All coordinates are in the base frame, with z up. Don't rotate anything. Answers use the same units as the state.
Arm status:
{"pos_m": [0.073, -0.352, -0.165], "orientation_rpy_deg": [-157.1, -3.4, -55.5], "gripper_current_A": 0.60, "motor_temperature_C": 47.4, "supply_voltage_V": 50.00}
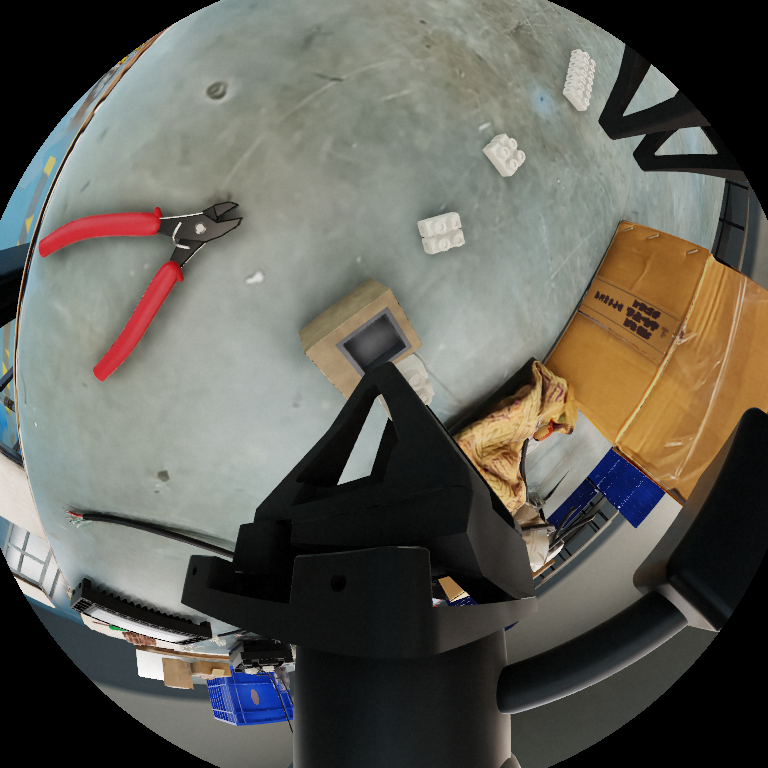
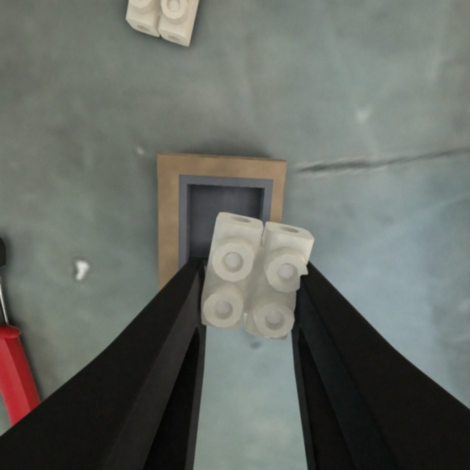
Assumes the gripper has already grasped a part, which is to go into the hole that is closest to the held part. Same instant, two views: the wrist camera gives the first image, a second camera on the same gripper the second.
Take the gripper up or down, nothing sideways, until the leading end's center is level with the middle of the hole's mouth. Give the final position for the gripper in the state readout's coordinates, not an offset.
[0.073, -0.352, -0.191]
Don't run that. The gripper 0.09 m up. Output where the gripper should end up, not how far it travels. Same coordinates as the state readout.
[0.073, -0.352, -0.075]
